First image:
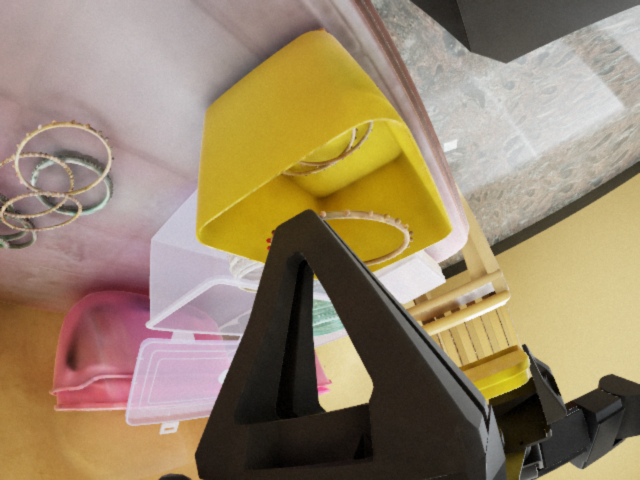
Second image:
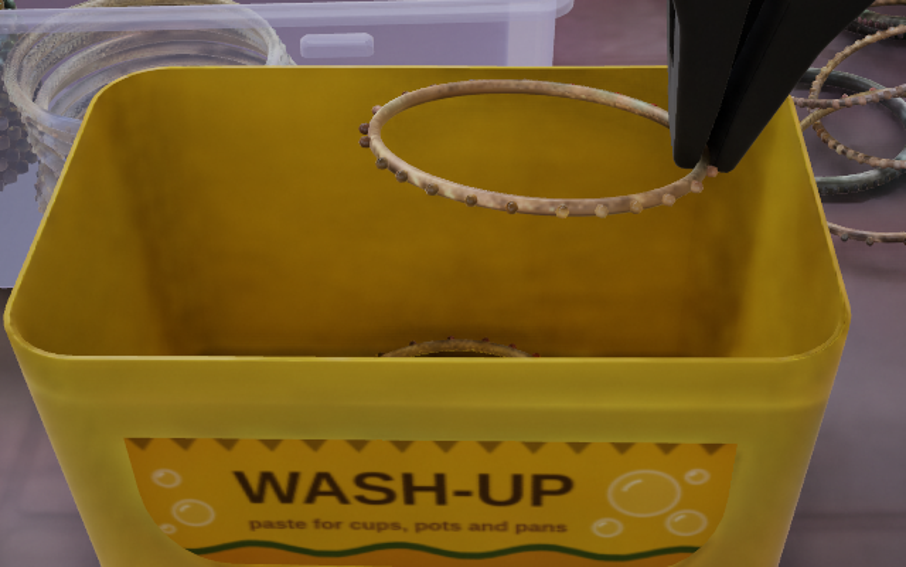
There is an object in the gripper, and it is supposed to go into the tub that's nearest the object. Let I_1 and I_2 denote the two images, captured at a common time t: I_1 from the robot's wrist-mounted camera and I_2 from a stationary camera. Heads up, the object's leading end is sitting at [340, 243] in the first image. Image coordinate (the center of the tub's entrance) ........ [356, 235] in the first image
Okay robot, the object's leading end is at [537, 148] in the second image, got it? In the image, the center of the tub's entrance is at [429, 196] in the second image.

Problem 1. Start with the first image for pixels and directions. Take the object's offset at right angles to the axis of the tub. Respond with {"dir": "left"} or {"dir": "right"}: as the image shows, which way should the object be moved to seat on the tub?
{"dir": "right"}

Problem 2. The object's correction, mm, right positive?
7.7 mm

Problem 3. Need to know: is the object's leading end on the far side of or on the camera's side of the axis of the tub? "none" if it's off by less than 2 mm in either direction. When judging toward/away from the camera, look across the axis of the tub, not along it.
Camera's side

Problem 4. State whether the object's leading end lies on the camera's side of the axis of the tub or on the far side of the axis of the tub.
Camera's side
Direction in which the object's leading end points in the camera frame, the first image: [-0.03, -0.92, 0.39]
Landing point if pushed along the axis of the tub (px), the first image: [334, 226]
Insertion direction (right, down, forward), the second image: [0.03, 0.77, 0.63]
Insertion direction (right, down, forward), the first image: [-0.26, -0.87, 0.42]
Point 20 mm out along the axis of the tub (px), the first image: [370, 275]
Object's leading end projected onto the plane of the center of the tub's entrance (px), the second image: [537, 188]
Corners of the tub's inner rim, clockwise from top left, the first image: [186, 238], [392, 105], [453, 233], [341, 285]

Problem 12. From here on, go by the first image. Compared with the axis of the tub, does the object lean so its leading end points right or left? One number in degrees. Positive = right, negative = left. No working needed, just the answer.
+14

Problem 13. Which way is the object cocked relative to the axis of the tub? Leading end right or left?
Right

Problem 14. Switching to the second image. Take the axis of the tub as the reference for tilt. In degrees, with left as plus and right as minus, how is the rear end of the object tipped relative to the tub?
-5°

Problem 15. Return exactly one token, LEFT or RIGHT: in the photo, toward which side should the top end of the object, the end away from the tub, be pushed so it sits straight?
LEFT
